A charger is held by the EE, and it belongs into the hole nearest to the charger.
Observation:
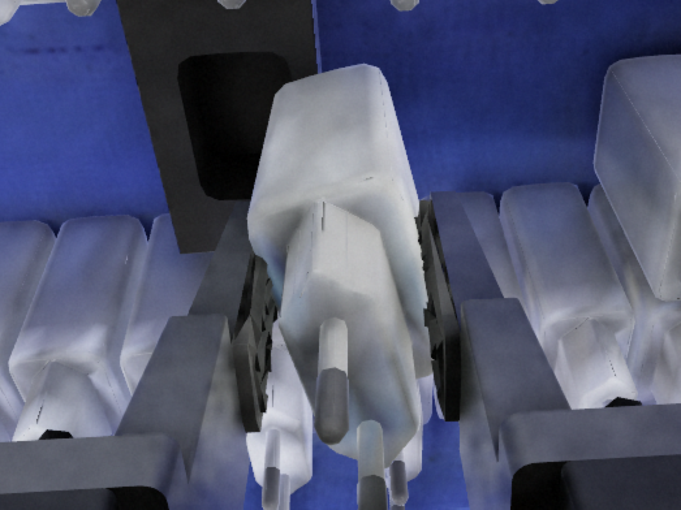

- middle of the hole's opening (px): [243, 130]
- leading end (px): [349, 154]
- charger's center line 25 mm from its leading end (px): [350, 209]
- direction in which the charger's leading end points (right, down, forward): [-0.04, -0.47, 0.88]
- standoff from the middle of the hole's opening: 13.0 mm
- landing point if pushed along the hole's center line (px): [347, 122]
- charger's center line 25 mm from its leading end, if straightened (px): [354, 228]
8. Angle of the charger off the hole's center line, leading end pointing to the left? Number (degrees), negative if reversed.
-3
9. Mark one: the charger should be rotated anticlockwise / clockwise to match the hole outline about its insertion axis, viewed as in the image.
clockwise
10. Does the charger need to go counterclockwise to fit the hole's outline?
No
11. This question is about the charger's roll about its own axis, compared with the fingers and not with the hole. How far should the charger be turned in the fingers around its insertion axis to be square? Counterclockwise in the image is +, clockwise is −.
-12°
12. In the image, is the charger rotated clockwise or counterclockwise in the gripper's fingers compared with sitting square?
counterclockwise
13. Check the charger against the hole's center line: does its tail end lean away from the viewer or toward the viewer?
toward
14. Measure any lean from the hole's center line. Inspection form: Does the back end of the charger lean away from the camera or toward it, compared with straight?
The back end leans 10° toward the camera.
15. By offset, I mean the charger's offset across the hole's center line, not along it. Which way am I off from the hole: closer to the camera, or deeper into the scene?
Closer to the camera.
